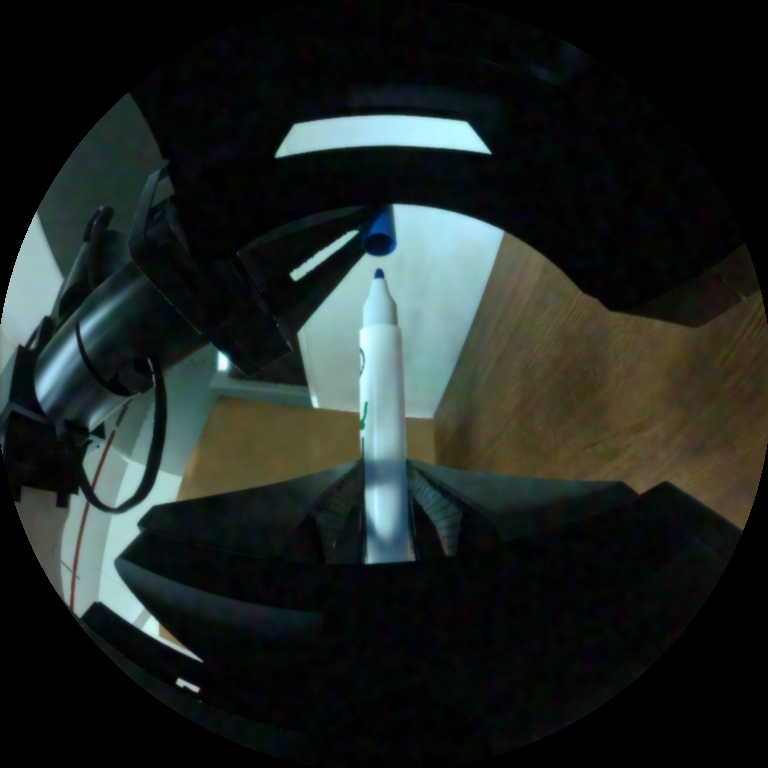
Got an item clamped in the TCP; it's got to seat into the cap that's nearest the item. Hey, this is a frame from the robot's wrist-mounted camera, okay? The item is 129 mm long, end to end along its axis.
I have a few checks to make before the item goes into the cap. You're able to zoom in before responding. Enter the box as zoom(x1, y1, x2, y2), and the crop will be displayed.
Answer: zoom(320, 210, 440, 330)
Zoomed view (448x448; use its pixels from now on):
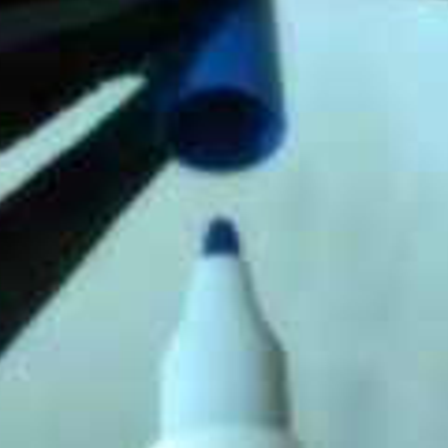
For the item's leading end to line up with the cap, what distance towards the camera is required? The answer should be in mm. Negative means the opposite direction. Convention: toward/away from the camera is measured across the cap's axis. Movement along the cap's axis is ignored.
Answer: 0.6
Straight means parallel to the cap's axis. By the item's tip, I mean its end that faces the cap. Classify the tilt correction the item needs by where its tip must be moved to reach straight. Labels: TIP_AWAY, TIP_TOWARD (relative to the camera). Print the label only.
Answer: TIP_AWAY
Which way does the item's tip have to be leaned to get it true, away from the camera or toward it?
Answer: Away
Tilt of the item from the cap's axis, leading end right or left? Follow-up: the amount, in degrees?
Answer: 1° left
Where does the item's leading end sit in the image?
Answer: [221, 219]
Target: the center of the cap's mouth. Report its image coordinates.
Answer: [220, 129]
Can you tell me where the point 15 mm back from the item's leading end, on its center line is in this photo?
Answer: [223, 339]
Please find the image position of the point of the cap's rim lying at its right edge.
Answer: [278, 130]
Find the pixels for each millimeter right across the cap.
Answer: 8.6
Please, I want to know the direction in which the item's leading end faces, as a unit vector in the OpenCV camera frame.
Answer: [-0.03, -0.99, 0.16]
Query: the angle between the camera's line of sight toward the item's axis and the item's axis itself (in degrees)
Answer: 56
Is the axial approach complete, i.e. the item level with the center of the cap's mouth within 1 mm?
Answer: no
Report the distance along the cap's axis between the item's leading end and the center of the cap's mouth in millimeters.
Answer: 14.5 mm
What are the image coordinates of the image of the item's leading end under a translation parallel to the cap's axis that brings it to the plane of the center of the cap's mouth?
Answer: [221, 133]
